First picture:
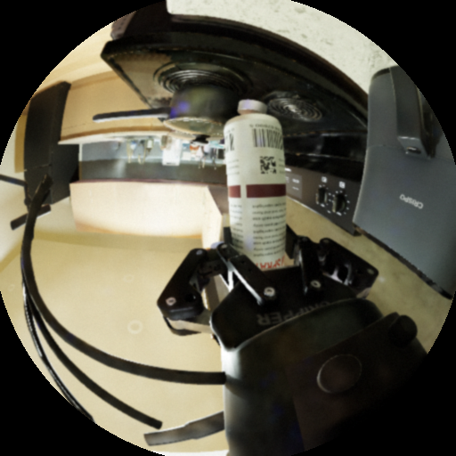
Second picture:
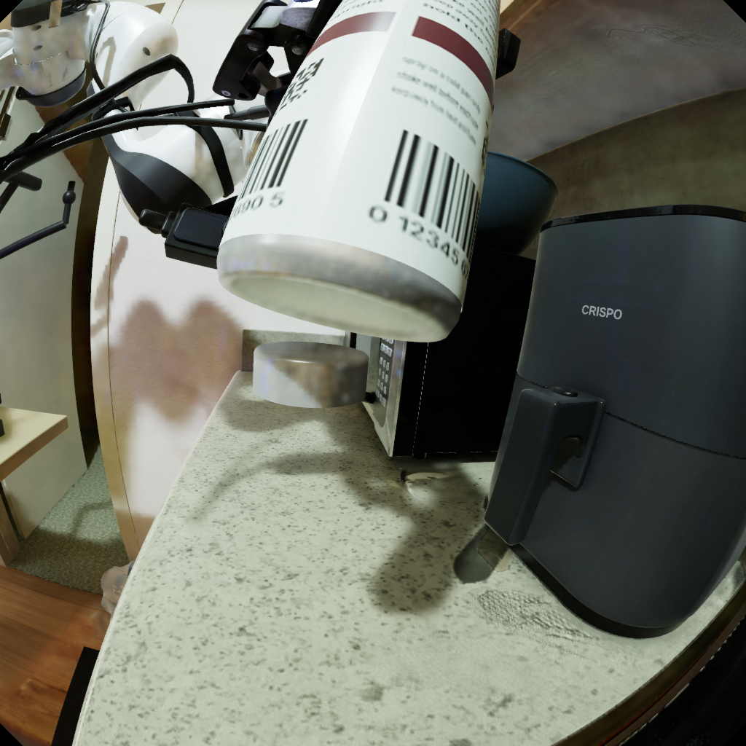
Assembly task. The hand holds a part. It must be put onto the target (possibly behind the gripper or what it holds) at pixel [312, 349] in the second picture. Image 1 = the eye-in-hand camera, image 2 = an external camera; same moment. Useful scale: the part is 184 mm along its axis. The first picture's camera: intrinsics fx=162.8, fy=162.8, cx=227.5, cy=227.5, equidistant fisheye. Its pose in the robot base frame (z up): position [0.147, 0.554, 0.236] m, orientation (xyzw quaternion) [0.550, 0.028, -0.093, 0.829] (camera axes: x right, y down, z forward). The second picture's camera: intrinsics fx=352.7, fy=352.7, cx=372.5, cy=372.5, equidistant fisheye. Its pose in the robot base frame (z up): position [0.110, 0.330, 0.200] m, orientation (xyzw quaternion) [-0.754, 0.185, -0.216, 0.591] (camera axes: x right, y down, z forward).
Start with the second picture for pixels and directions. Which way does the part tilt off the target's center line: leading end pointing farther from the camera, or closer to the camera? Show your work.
If it were straight, the part would be seen about 87° from end-on
It's seen about 99° from end-on
Its tail end leans 99 - 87 = 12° farther from the camera, so its leading end points closer to the camera
=> Closer
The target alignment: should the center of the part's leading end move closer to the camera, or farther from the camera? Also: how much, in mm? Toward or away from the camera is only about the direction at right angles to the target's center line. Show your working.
The second picture: leading end at (331, 313), target at (312, 349)
The first picture: leading end at (252, 123), target at (251, 114)
Let g be the gap along the axis, d the offset away from the second picture's camera, and s the offset to the right in the second picture
s ≈ 3.6 mm
In the second picture it looks 7.8 mm out along the axis: 0.99 g + 0.16 d = 7.8
In the first picture it looks 9.5 mm out along the axis: 0.95 g - 0.28 d + 0.12 s = 9.5
Solving: g = 8.5 mm, d = -3.7 mm
=> Farther, 3.7 mm
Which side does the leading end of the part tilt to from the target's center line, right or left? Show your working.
Leading end at (331, 313)
50 mm back along its center line: (383, 131)
If it were straight, that would be at (357, 102)
The difference has a component of 32.5 px right
At about 4.16 px/mm, that's 32.5 / 4.16 = 7.8 mm
Its tail end leans asin(7.8 / 50) = 9° that way, so its leading end points left
=> Left
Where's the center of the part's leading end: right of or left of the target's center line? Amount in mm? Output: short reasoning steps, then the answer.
Leading end at (331, 313), target at (312, 349)
Gap along the axis ≈ 8.5 mm
Pushed straight on, it lands at (327, 353)
Its miss has a component of 16.2 px right
Scale that way ≈ 4.53 px/mm
Offset = 16.2 / 4.53 = 3.6 mm
=> Right, 3.6 mm
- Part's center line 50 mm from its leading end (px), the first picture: (256, 175)
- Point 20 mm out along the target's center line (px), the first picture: (248, 133)
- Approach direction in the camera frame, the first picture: [0.15, -0.91, -0.39]
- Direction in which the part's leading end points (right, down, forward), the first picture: [-0.07, -0.97, -0.25]
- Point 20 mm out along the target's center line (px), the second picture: (320, 259)
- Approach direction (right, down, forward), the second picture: [-0.11, 0.97, 0.21]
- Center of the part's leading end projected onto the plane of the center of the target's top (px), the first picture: (253, 115)
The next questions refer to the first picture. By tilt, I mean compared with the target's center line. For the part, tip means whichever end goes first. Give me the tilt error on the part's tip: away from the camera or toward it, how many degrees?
Away from the camera, 8°
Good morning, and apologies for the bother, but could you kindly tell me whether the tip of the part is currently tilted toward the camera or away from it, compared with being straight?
Away
